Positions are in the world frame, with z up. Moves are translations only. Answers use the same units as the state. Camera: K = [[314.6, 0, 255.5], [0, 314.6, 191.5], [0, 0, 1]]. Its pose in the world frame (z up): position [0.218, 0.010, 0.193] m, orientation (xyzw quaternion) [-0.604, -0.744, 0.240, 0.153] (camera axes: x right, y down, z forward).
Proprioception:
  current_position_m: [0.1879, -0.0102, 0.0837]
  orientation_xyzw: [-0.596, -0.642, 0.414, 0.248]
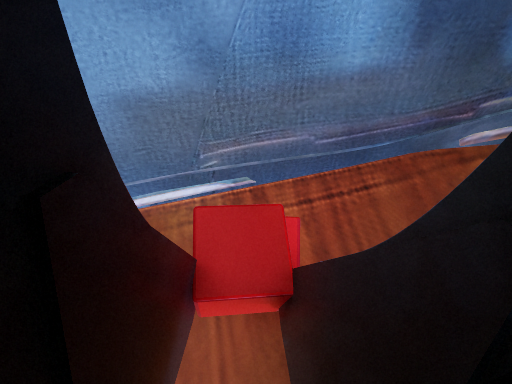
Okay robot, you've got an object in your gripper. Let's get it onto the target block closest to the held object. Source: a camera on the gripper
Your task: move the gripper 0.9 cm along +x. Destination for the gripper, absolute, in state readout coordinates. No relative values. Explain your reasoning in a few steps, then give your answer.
Now at [0.1879, -0.0102, 0.0837]
Move by [0.0090, 0.0000, 0.0000]
x: 0.1879 + 0.0090 = 0.1969
y: -0.0102 + 0.0000 = -0.0102
z: 0.0837 + 0.0000 = 0.0837
=> [0.1969, -0.0102, 0.0837]

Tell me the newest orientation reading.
[-0.596, -0.642, 0.414, 0.248]
